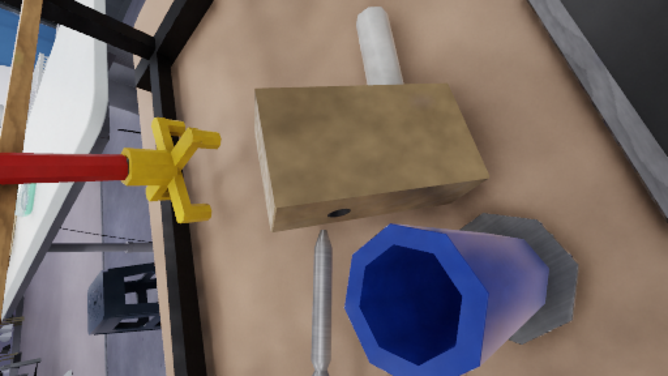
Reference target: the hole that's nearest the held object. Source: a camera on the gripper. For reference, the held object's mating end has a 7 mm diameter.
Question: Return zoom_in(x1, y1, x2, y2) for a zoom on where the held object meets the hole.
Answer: zoom_in(280, 180, 420, 320)
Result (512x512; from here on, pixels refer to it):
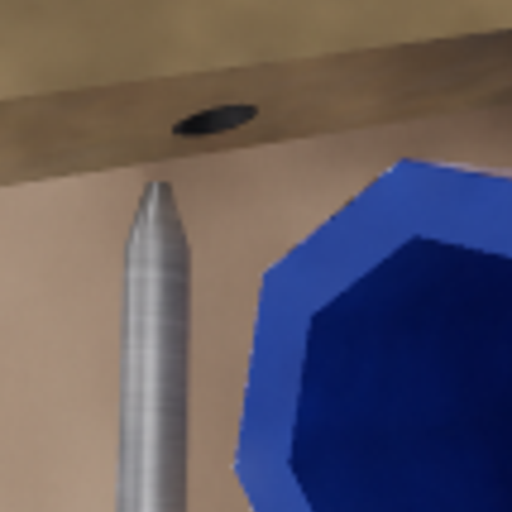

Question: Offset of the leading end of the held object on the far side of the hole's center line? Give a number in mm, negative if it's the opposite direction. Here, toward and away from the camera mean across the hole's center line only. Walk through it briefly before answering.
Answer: Leading end at (158, 183), hole at (215, 121)
Gap along the axis ≈ 3.1 mm
Pushed straight in, it lands at (151, 156)
Its miss has a component of 19.1 px farther from the camera
Scale that way ≈ 2.63 px/mm
Offset = 19.1 / 2.63 = 7.3 mm
Answer: 7.3

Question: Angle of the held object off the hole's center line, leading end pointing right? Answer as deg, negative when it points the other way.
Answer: 14

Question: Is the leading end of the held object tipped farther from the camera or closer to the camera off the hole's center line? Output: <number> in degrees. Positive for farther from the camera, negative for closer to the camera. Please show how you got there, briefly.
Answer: If it were straight, the held object would be seen about 76° from end-on
It's seen about 79° from end-on
Its back end leans 79 - 76 = 3° farther from the camera, so its leading end points closer to the camera
Answer: -3

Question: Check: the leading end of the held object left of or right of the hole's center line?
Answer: Left
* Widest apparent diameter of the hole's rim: 74 px
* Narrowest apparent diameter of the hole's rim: 21 px
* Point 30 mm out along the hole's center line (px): (290, 425)
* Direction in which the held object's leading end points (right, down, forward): [0.01, -0.95, 0.32]
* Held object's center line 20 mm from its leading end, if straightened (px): (201, 374)
